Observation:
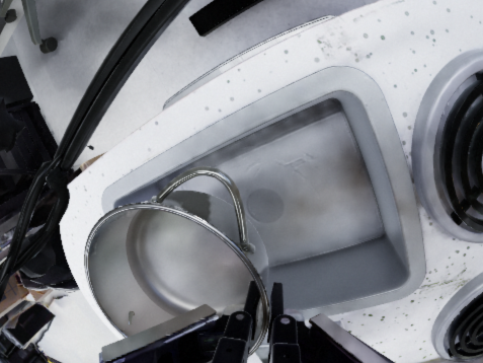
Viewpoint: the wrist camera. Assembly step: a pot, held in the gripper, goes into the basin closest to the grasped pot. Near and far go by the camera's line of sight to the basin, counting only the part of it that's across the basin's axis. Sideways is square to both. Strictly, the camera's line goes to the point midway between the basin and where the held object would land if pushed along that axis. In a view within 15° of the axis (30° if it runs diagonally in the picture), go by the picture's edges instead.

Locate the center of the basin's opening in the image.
[250, 245]
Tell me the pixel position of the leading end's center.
[197, 257]
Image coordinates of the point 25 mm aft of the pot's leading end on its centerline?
[186, 273]
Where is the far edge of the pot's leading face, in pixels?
[177, 298]
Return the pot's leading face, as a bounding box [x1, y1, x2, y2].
[142, 196, 261, 308]
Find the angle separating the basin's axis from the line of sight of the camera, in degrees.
37 degrees
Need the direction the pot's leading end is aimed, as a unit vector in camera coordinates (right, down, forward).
[0.26, -0.33, 0.91]
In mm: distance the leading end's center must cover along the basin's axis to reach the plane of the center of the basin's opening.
11.9 mm
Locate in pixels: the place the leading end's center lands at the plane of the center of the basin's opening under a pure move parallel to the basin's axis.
[203, 249]
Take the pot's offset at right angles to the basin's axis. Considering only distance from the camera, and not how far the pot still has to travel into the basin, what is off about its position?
It is too far from the camera
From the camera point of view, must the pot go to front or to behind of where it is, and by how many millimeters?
To front, 28.0 mm
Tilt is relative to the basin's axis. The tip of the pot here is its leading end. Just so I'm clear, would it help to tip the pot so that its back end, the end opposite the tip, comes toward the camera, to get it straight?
No
